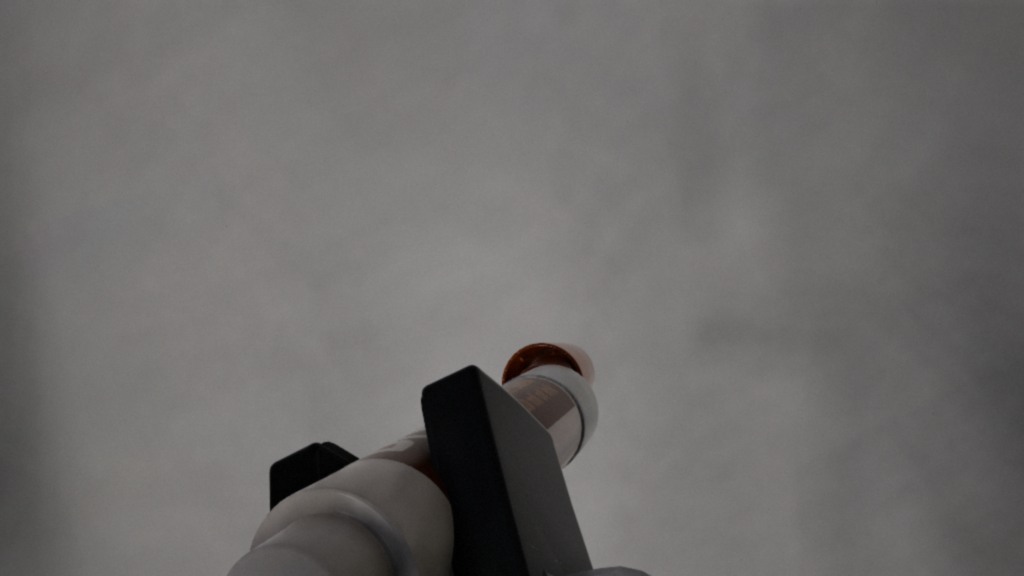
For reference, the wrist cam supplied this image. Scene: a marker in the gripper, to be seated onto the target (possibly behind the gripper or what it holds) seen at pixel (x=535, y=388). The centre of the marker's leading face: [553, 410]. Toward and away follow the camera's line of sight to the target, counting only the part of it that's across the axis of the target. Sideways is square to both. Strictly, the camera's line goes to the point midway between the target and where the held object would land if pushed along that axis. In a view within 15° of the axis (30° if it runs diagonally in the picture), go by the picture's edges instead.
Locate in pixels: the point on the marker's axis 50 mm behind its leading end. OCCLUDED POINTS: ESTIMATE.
[475, 470]

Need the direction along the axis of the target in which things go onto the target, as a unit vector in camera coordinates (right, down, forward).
[0.27, -0.01, 0.96]

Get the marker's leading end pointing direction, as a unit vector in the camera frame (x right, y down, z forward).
[0.26, -0.03, 0.97]

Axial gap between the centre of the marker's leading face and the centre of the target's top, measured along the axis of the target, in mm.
10.0 mm

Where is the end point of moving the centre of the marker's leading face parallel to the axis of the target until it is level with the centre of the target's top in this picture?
[563, 403]

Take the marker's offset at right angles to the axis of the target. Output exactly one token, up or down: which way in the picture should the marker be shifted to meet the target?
up

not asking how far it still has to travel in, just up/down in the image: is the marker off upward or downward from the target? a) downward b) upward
a

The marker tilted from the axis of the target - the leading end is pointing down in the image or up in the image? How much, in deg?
up, 1°

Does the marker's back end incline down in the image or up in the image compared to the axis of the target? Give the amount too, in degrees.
down, 1°

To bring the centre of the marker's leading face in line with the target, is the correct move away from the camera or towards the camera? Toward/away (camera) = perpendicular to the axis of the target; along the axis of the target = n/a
away

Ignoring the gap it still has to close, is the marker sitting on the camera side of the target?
Yes
